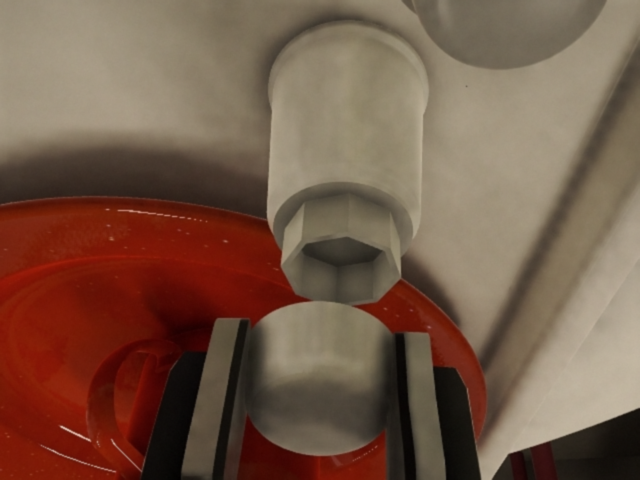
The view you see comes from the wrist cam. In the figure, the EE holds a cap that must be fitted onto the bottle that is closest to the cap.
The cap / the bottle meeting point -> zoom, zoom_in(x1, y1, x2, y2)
zoom_in(120, 160, 430, 470)
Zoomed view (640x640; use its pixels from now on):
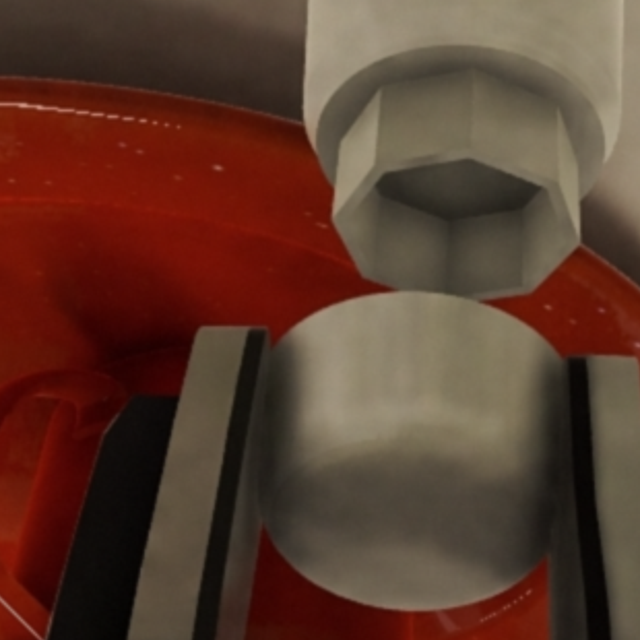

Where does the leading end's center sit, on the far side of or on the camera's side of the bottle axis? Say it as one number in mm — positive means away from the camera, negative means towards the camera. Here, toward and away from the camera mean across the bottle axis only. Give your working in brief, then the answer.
Leading end at [416, 405], bottle at [456, 232]
Gap along the axis ≈ 17.8 mm
Pushed straight on, it lands at [423, 267]
Its miss has a component of 36.7 px away from the camera
Scale that way ≈ 5.82 px/mm
Offset = 36.7 / 5.82 = 6.3 mm
So: 6.3

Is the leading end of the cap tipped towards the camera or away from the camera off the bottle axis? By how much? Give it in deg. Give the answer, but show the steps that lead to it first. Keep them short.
If it were straight, the cap would be seen about 57° from end-on
It's seen about 49° from end-on
Its tail end leans 57 - 49 = 8° towards the camera, so its leading end points away from the camera
So: 8 degrees away
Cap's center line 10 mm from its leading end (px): [411, 485]
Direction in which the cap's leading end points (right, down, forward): [0.04, -0.63, 0.77]
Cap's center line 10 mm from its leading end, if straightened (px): [411, 494]
